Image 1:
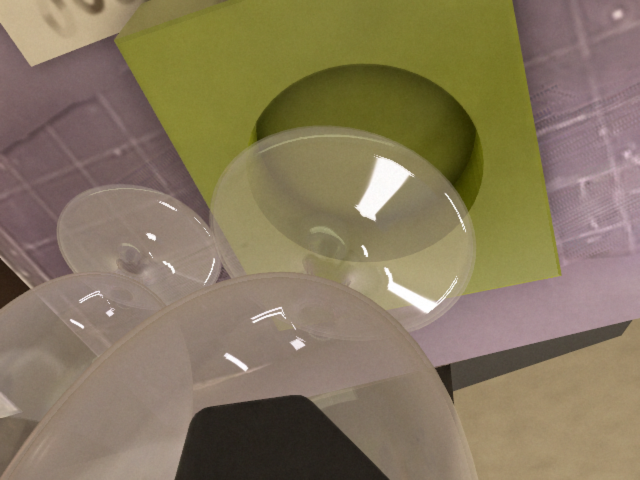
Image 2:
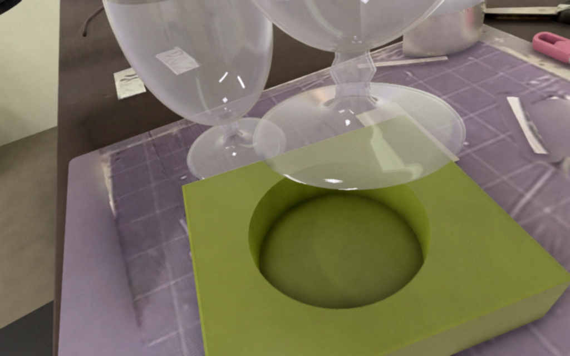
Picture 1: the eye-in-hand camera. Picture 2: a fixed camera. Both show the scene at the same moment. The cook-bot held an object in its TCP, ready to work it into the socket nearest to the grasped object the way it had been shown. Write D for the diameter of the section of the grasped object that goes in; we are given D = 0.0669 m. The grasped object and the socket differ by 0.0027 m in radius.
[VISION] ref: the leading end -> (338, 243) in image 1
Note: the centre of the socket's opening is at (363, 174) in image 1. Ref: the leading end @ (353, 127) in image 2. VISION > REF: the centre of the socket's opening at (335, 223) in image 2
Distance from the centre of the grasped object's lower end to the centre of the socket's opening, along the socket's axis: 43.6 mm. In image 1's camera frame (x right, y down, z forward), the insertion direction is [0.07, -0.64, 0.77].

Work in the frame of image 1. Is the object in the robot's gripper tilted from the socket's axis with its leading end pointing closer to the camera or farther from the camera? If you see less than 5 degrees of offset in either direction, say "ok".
ok
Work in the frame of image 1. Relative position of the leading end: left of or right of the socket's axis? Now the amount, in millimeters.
6 mm left
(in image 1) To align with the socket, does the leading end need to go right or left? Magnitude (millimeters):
6 mm right
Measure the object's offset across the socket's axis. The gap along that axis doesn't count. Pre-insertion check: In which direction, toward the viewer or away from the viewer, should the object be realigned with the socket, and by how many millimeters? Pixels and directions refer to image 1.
Away from the viewer, 8 mm
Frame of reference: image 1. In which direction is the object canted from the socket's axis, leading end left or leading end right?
Right
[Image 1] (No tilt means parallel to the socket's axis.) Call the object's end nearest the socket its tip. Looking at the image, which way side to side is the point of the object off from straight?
Right
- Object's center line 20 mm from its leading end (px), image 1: (322, 297)
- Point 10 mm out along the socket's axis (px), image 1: (362, 193)
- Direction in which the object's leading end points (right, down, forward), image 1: [0.21, -0.61, 0.77]
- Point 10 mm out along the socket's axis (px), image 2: (334, 207)
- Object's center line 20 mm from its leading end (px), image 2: (352, 68)
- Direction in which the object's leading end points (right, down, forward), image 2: [0.12, 0.79, 0.60]
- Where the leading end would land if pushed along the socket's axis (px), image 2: (354, 211)
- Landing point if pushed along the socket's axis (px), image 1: (346, 150)
